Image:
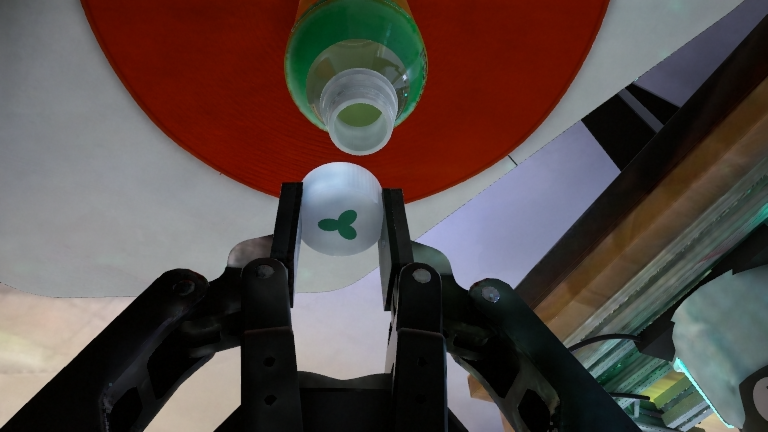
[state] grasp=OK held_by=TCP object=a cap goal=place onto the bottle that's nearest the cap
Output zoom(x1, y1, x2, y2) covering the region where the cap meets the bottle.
zoom(230, 50, 450, 270)
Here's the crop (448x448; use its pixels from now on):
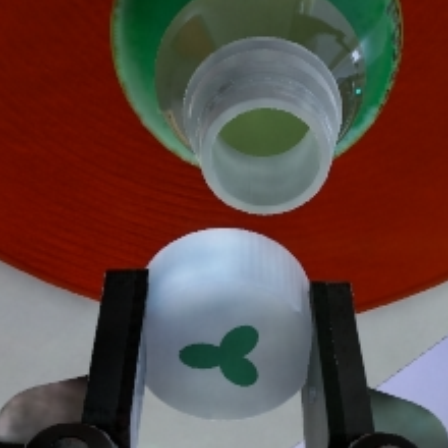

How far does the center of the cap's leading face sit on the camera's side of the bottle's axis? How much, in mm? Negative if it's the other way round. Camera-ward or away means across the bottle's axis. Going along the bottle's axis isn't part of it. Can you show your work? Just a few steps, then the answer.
Leading end at (225, 299), bottle at (266, 158)
Gap along the axis ≈ 28.7 mm
Pushed straight on, it lands at (224, 213)
Its miss has a component of 53.8 px away from the camera
Scale that way ≈ 4.5 px/mm
Offset = 53.8 / 4.5 = 12.0 mm
Final answer: -12.0

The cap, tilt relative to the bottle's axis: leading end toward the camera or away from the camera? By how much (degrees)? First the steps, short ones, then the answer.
If it were straight, the cap would be seen about 36° from end-on
It's seen about 36° from end-on
Its back end leans 36 - 36 = 0°
Final answer: 0 degrees

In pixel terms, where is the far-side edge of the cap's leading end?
(228, 365)

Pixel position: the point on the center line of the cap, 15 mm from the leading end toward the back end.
(225, 352)

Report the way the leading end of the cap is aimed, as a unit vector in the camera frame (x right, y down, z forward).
[-0.07, -0.61, 0.79]

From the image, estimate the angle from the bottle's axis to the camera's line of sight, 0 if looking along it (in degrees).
28 degrees
